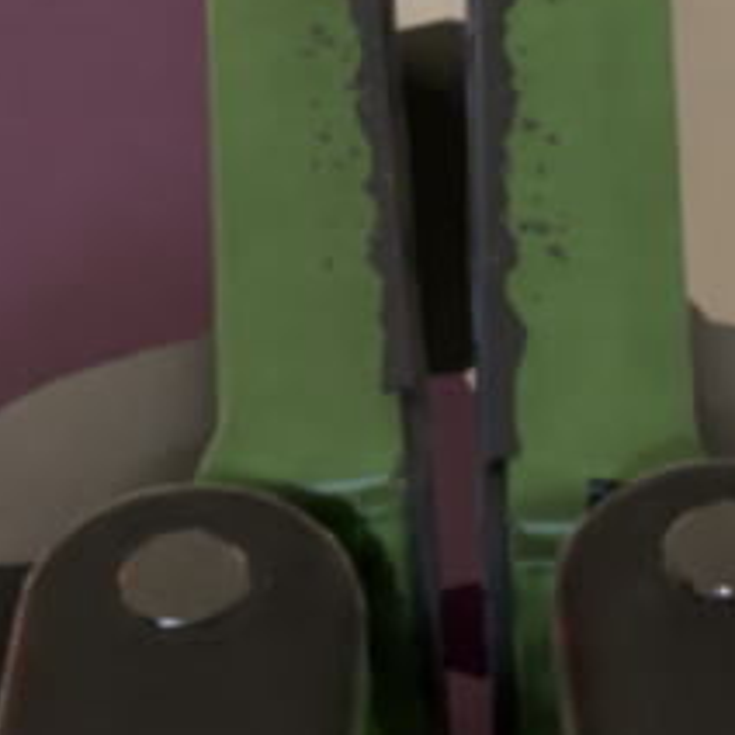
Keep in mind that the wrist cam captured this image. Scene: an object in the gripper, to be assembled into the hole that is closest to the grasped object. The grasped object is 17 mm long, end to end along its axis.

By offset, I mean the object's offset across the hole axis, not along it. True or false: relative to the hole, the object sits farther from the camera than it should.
True
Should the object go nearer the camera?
Yes
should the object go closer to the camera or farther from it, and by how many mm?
closer to the camera, 1.7 mm
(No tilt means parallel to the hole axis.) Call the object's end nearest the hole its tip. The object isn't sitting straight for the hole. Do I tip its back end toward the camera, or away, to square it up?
Toward
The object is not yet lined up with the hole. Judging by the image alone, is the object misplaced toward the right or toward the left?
Toward the left
